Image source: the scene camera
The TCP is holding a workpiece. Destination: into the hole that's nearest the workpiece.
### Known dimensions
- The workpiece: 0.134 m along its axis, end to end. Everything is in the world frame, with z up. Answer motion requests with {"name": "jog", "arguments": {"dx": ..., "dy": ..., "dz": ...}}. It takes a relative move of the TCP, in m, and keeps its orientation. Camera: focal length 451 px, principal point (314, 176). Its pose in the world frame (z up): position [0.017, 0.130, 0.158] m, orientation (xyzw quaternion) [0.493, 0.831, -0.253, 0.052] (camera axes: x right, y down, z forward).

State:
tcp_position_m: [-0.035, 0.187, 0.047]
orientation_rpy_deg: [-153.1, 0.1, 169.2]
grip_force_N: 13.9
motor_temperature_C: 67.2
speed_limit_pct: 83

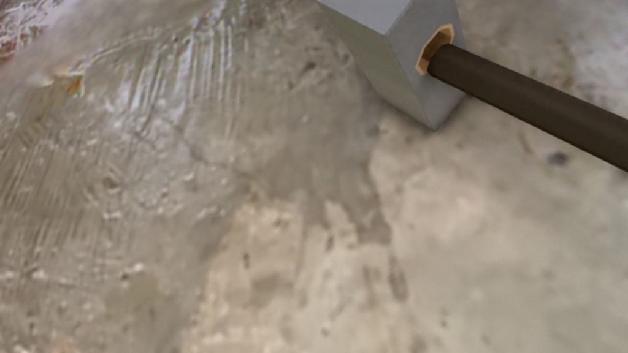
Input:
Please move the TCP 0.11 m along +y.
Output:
{"name": "jog", "arguments": {"dx": 0.000, "dy": 0.110, "dz": 0.000}}
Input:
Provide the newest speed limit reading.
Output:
83%
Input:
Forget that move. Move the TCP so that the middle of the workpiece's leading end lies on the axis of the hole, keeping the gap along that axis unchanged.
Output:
{"name": "jog", "arguments": {"dx": 0.000, "dy": 0.000, "dz": 0.005}}
